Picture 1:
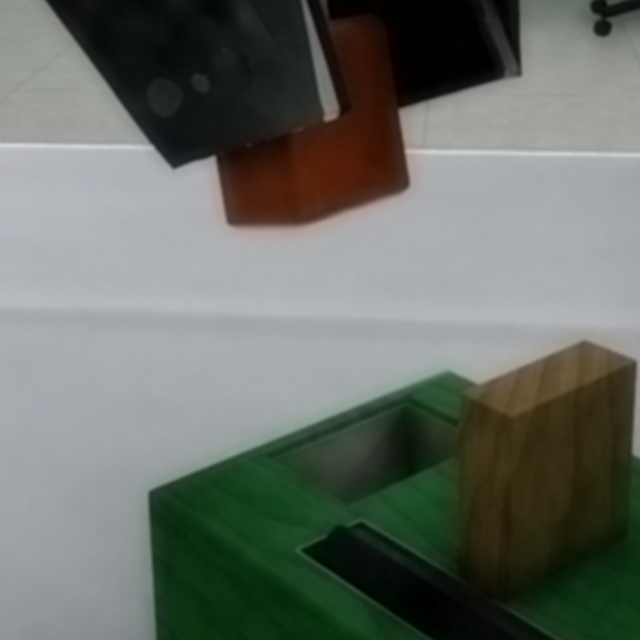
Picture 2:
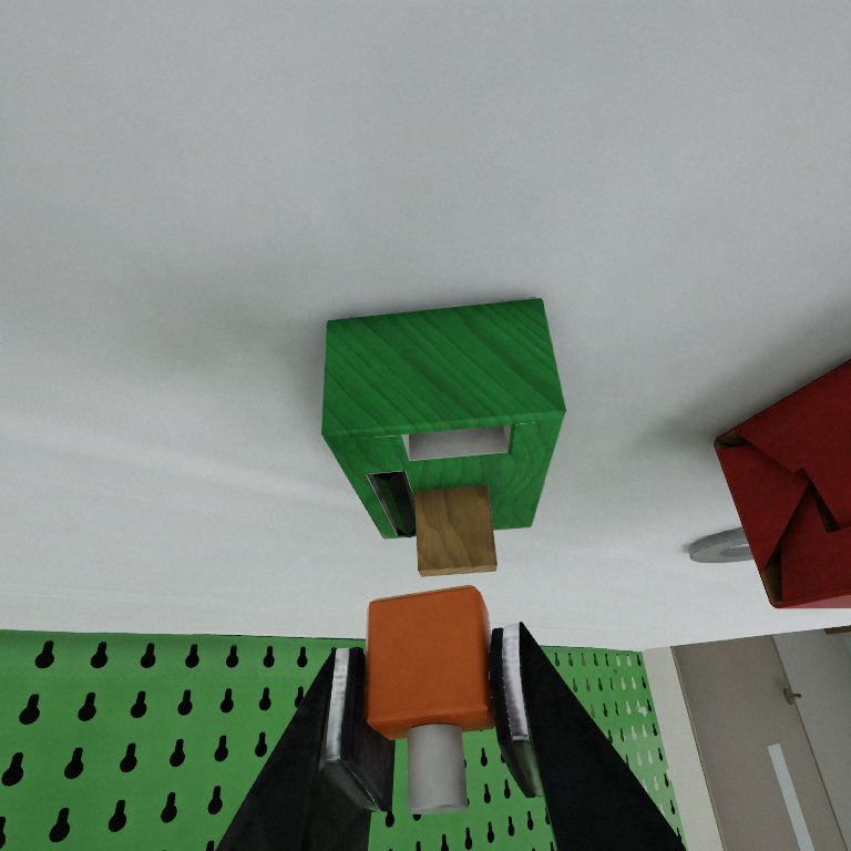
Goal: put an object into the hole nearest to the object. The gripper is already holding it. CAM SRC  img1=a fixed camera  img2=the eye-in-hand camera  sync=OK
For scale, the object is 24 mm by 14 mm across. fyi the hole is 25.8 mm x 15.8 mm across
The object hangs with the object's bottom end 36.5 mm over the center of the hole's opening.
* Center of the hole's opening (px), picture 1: [379, 446]
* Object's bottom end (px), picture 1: [321, 212]
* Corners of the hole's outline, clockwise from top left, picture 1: [267, 454], [406, 397], [489, 438], [347, 502]
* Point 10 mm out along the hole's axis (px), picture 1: [379, 380]
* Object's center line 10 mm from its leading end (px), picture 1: [308, 136]
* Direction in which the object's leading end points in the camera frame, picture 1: [0.17, 0.98, 0.09]
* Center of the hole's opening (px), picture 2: [457, 446]
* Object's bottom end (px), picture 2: [428, 601]
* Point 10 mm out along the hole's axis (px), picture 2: [461, 483]
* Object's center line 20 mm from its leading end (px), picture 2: [433, 704]
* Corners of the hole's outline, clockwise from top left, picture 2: [399, 435], [513, 425], [509, 455], [408, 464]
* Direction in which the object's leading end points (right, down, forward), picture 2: [-0.04, -0.74, 0.67]
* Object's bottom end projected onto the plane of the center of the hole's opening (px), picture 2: [419, 448]
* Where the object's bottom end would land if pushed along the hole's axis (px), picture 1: [325, 466]
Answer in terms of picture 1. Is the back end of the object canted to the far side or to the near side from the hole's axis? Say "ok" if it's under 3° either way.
Far side
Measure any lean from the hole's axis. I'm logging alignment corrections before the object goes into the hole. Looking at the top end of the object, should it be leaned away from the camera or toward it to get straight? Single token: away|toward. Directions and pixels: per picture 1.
toward
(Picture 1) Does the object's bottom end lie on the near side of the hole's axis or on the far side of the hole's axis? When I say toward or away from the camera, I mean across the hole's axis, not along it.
Near side
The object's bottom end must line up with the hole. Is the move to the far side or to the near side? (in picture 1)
Far side
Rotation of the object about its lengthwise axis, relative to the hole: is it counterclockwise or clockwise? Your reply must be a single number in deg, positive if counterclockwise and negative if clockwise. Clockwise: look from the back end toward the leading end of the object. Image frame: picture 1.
+8.0
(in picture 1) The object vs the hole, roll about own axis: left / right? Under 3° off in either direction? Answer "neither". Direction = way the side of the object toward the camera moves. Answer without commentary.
Right
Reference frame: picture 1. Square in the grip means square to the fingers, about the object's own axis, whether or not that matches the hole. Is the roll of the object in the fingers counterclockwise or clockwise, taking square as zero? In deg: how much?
0.6° counterclockwise
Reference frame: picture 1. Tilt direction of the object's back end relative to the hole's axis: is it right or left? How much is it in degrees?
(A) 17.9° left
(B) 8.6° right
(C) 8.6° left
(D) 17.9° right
C
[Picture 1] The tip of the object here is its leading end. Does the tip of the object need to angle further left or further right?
Further left
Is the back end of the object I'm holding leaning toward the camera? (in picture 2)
Yes.
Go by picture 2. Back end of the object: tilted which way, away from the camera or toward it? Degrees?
Toward the camera, 13.9°
